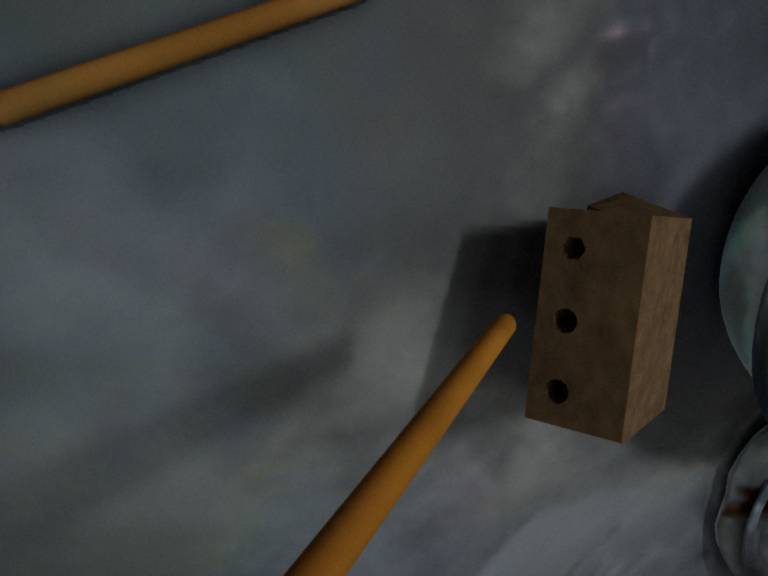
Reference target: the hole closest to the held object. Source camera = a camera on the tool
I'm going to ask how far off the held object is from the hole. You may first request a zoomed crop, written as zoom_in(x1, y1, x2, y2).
zoom_in(440, 250, 600, 410)
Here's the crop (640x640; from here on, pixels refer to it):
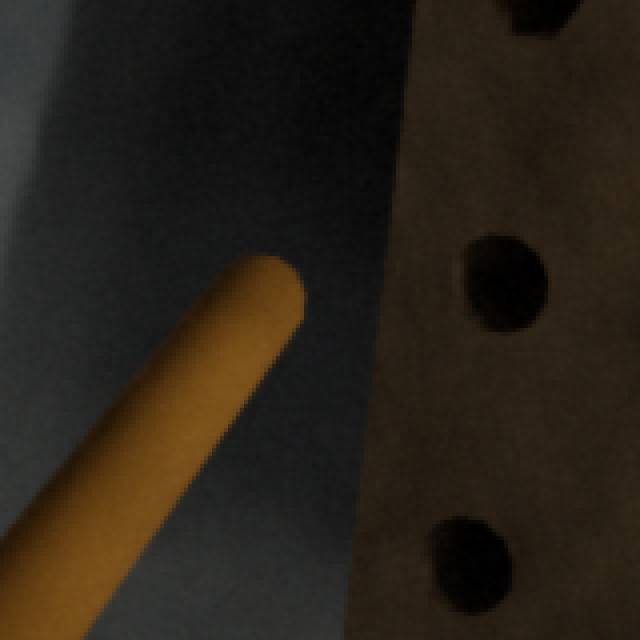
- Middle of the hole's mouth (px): (499, 284)
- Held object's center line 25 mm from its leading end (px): (157, 433)
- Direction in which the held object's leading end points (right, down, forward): [0.42, -0.31, 0.85]
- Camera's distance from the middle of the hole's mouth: 22.5 cm
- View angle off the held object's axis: 26 degrees
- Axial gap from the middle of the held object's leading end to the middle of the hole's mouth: 34.8 mm

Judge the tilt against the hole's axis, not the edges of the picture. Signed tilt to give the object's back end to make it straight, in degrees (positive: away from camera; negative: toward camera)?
+5°

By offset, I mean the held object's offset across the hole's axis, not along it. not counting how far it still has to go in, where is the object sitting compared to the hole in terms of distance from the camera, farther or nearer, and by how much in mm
farther, 2.5 mm

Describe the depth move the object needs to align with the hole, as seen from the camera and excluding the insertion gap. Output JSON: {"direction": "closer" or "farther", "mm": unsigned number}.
{"direction": "closer", "mm": 2.5}

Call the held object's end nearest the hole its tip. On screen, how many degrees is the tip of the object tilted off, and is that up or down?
16°, up
